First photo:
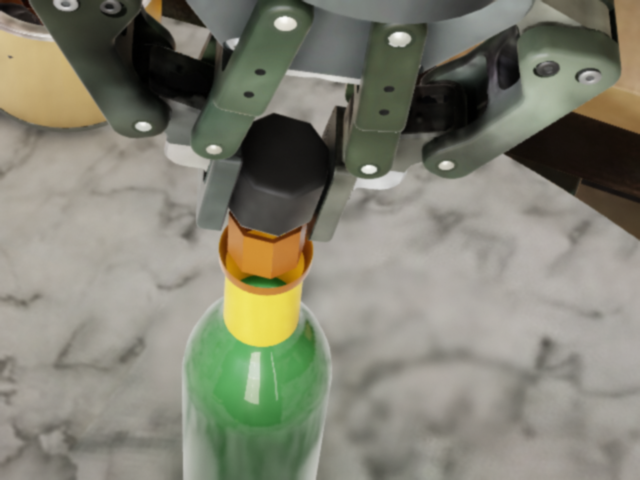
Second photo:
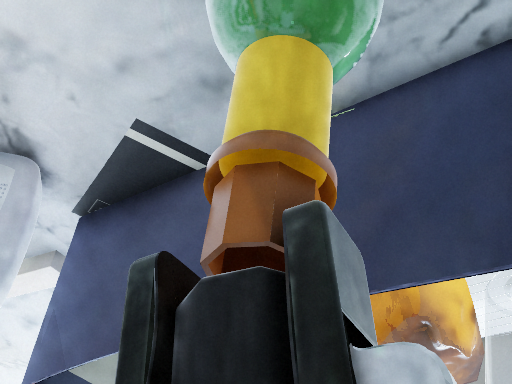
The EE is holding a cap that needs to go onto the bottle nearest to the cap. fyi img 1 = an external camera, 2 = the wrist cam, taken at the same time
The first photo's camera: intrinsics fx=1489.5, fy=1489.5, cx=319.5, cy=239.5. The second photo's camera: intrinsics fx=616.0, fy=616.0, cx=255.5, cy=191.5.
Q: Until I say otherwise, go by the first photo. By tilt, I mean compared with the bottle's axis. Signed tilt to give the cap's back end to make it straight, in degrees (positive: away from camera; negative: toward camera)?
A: +3°

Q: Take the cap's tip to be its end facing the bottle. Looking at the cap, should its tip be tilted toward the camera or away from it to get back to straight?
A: toward

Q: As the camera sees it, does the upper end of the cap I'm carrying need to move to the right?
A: No

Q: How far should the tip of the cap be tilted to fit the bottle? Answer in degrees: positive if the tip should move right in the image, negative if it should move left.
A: +8°
